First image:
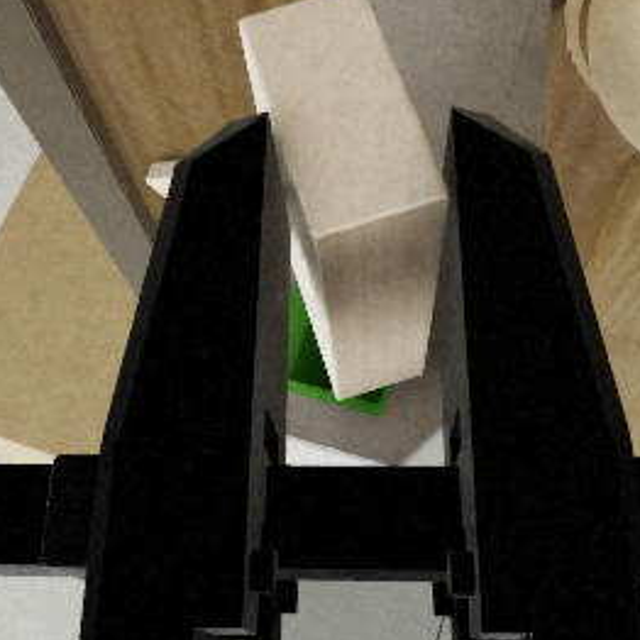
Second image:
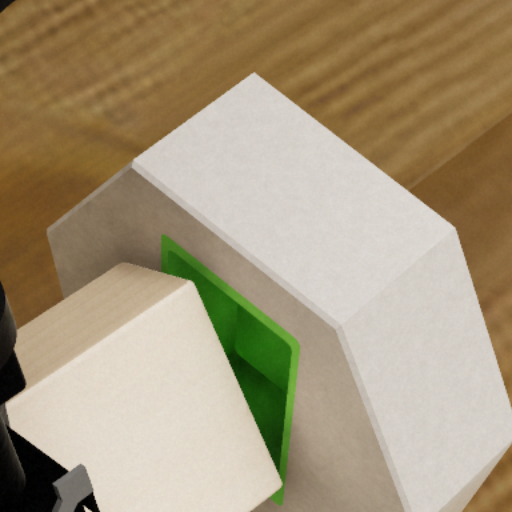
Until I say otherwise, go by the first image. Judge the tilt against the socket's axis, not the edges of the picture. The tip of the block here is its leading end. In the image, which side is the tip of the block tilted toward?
Left
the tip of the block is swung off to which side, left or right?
left
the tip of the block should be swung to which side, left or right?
right
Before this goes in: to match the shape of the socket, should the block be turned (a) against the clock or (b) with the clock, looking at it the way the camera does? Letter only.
b
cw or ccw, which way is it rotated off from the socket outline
ccw
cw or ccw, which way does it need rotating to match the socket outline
cw
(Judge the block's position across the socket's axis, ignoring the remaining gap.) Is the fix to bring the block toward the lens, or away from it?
Away from the lens, 2.8 mm.
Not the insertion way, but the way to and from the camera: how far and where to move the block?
2.8 mm farther from the camera
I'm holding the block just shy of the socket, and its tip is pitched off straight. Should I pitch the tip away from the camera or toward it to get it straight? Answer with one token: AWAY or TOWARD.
TOWARD
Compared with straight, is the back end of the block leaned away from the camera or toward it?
Toward the camera
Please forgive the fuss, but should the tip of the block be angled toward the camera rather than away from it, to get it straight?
Yes
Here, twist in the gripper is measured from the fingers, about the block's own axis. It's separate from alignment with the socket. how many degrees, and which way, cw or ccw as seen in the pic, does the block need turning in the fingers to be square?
18° cw
